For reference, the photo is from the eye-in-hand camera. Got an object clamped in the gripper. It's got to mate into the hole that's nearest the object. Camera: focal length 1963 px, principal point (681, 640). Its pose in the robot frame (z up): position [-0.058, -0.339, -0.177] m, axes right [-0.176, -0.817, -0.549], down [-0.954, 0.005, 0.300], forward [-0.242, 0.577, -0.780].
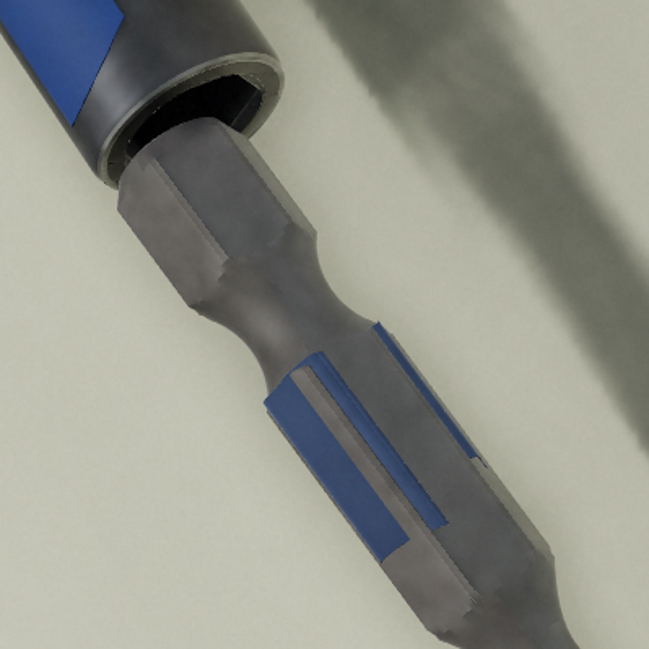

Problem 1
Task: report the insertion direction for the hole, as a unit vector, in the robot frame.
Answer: [0.86, 0.50, 0.00]

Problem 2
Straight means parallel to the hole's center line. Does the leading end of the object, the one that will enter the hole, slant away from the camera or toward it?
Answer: toward

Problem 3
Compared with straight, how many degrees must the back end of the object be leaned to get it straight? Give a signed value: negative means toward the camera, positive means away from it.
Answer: -3°

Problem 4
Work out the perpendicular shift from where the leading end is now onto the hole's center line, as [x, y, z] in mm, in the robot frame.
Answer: [0.1, -0.2, -2.3]

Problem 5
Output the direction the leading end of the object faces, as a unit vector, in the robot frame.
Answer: [0.87, 0.50, 0.07]

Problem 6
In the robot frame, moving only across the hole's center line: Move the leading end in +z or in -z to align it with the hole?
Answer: -z

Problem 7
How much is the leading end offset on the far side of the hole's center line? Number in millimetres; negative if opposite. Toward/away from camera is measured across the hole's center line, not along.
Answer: -1.6

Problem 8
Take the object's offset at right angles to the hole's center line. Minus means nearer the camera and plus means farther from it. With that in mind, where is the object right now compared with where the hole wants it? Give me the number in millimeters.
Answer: -1.6 mm

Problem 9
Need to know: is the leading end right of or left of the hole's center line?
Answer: left

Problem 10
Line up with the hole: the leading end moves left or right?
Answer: right

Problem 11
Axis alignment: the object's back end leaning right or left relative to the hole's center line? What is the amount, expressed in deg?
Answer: 2° right

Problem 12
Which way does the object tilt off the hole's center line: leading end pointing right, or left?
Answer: left

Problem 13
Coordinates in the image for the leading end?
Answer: (168, 154)

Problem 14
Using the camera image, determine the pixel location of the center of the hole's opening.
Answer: (195, 126)

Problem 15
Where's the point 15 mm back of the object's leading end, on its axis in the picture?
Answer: (359, 412)

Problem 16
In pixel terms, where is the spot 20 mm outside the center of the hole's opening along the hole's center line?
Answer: (428, 471)

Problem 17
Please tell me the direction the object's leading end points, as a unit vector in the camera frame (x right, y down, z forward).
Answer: [-0.60, -0.80, 0.02]

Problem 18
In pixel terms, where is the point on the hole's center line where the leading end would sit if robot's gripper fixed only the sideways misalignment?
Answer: (208, 145)

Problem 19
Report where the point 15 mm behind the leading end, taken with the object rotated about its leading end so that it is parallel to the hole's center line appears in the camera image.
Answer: (345, 417)
